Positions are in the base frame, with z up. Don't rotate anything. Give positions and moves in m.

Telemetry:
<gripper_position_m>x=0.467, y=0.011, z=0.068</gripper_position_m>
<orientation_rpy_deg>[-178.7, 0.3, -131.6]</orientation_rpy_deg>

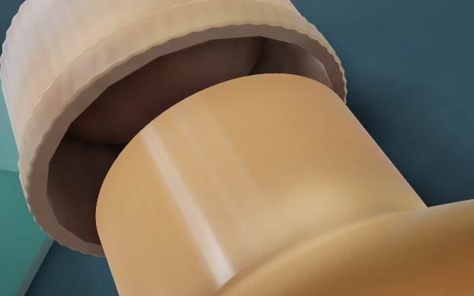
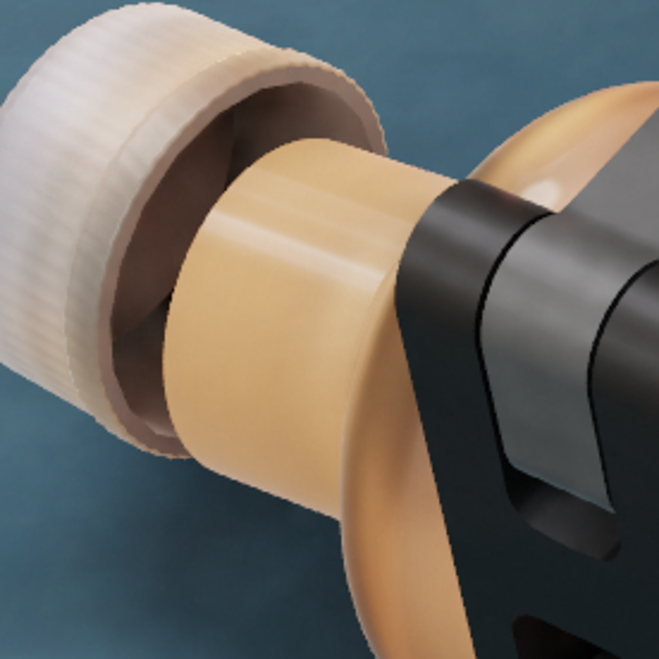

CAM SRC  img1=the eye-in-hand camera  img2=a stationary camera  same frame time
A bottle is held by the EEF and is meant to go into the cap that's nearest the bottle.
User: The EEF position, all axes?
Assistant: x=0.467, y=0.011, z=0.068
